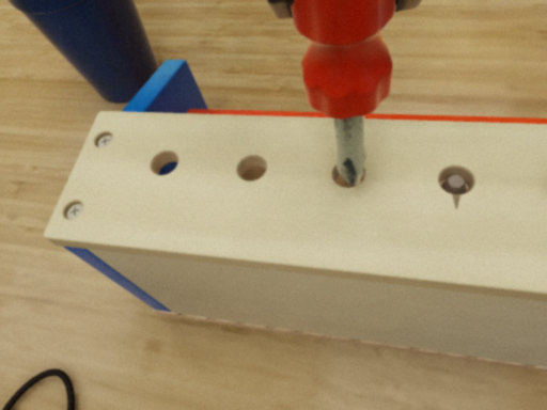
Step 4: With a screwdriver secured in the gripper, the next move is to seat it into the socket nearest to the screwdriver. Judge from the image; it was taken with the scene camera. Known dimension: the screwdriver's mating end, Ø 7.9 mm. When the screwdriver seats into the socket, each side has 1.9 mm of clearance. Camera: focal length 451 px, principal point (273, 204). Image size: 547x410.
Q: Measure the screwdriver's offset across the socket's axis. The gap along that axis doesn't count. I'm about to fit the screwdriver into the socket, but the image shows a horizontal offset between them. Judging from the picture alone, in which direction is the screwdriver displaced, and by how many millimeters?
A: Right, 1.4 mm.

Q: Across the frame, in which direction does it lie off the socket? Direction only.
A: right

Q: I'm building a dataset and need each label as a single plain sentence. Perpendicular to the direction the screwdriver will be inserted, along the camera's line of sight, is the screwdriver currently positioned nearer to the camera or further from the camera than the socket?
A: It is positioned nearer to the camera.

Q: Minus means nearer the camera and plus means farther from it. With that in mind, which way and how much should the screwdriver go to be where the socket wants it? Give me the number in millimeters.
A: +4.5 mm
